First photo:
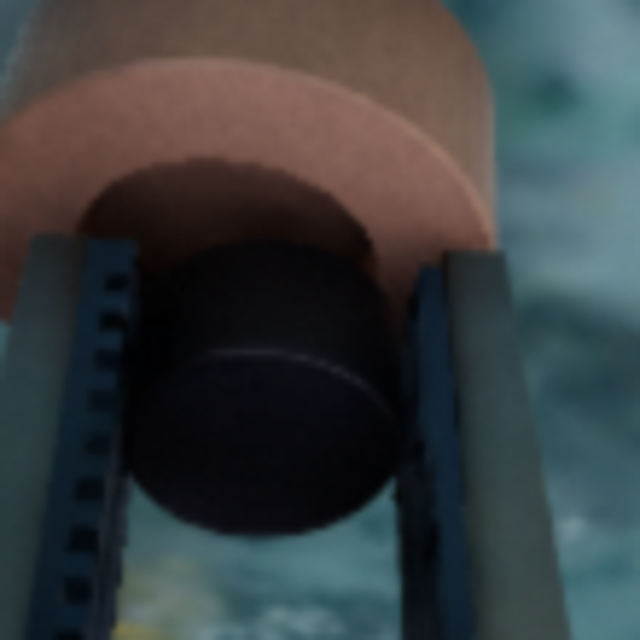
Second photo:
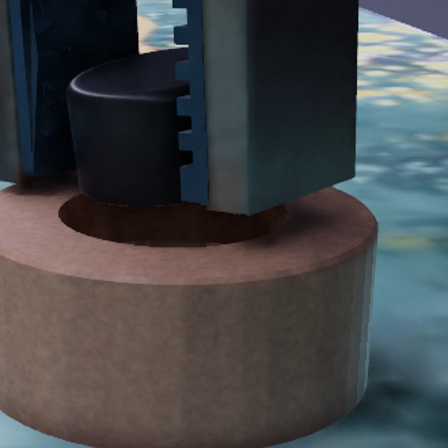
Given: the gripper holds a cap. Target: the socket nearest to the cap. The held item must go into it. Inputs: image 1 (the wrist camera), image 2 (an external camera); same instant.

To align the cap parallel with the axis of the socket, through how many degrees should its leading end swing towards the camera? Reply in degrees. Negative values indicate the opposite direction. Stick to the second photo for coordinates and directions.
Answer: 3
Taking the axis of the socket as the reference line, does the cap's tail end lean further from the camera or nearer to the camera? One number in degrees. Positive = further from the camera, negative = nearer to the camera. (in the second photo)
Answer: -3
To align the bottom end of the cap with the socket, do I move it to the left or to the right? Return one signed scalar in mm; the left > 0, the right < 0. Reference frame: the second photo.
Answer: 0
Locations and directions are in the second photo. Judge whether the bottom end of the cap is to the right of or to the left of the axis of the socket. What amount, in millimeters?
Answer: 0 mm
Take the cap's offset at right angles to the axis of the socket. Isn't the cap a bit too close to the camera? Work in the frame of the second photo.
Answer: No
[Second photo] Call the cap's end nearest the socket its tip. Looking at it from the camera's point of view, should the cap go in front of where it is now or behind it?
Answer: front
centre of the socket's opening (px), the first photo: x=226, y=269
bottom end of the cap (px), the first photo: x=266, y=340
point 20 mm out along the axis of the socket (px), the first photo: x=195, y=449
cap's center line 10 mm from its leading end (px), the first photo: x=264, y=418
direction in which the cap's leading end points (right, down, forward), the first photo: [-0.03, -0.57, 0.82]
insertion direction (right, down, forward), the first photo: [0.06, -0.67, 0.74]
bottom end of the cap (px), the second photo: x=177, y=172
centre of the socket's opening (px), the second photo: x=173, y=211
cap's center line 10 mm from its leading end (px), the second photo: x=166, y=98
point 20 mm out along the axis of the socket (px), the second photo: x=175, y=52
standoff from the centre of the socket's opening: 3 mm
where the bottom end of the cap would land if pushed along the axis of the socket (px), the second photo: x=176, y=195
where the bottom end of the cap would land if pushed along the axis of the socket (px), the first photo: x=269, y=314
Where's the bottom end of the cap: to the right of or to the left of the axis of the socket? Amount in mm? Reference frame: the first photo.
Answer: right, 5 mm
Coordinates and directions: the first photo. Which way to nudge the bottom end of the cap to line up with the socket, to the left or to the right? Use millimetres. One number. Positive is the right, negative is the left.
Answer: -5
